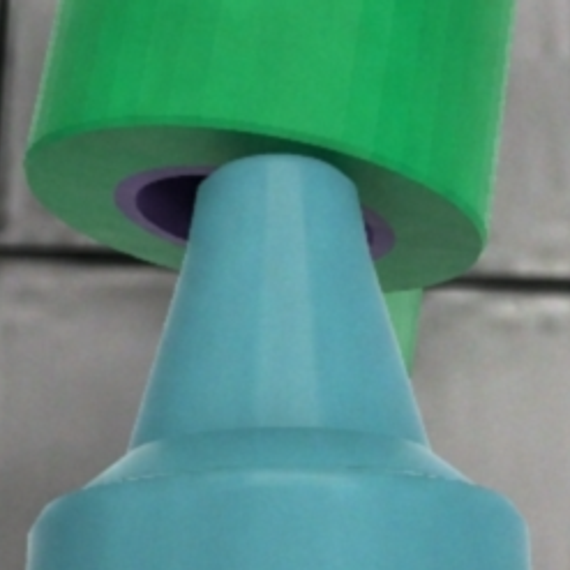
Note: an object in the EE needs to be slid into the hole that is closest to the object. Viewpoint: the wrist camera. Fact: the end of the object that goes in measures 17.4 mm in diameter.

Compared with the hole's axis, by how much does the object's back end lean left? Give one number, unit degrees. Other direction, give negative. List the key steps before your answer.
Leading end at [277, 181]
20 mm back along its center line: [279, 450]
If it were straight, that would be at [232, 449]
The difference has a component of 45.7 px right
At about 14.52 px/mm, that's 45.7 / 14.52 = 3.1 mm
Its back end leans asin(3.1 / 20) = 9° that way, so its leading end points left
Answer: -9
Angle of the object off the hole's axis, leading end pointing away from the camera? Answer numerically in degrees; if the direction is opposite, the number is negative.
+3
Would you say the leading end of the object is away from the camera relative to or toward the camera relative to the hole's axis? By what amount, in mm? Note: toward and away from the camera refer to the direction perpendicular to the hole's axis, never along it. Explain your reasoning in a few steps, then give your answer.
Leading end at [277, 181], hole at [254, 222]
Gap along the axis ≈ 1.4 mm
Pushed straight in, it lands at [280, 163]
Its miss has a component of 61.4 px toward the camera
Scale that way ≈ 4.42 px/mm
Offset = 61.4 / 4.42 = 13.9 mm
Answer: toward, 13.9 mm
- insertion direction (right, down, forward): [0.15, -0.96, 0.26]
